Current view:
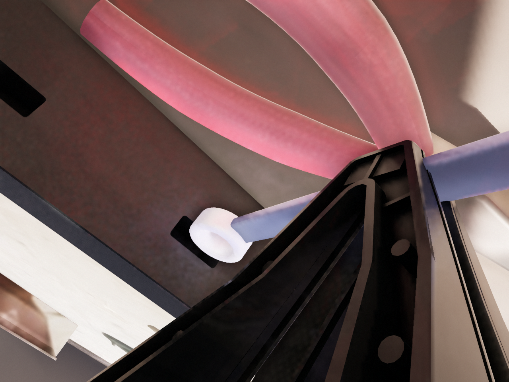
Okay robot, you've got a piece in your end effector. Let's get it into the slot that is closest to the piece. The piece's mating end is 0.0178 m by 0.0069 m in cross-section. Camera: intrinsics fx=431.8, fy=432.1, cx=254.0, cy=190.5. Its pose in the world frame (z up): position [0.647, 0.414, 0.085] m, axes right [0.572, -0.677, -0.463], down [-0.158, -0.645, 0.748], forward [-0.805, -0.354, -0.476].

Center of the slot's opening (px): (198, 242)
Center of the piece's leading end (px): (204, 240)
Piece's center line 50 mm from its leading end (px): (328, 207)
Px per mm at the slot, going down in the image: 3.2
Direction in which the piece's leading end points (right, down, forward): [-0.62, 0.23, 0.75]
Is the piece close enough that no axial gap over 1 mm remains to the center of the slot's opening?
No
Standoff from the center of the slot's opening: 3.8 mm
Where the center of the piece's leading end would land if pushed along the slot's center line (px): (199, 241)
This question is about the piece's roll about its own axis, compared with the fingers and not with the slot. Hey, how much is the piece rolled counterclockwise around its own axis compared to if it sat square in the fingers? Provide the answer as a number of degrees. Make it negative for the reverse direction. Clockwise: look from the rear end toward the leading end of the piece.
-1
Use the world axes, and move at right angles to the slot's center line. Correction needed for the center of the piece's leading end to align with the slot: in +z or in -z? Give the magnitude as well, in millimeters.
+z, 0.3 mm
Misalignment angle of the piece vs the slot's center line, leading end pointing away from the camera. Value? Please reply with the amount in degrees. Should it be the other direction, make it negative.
-4
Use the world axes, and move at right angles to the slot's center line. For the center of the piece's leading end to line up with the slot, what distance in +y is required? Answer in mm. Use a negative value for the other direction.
-0.1
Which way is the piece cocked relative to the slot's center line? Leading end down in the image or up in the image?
Down
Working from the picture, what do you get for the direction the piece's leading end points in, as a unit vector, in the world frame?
[-0.99, 0.01, 0.10]
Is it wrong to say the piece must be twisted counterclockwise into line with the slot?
No
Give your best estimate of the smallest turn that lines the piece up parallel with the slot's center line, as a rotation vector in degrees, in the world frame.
[0, -6, 1]
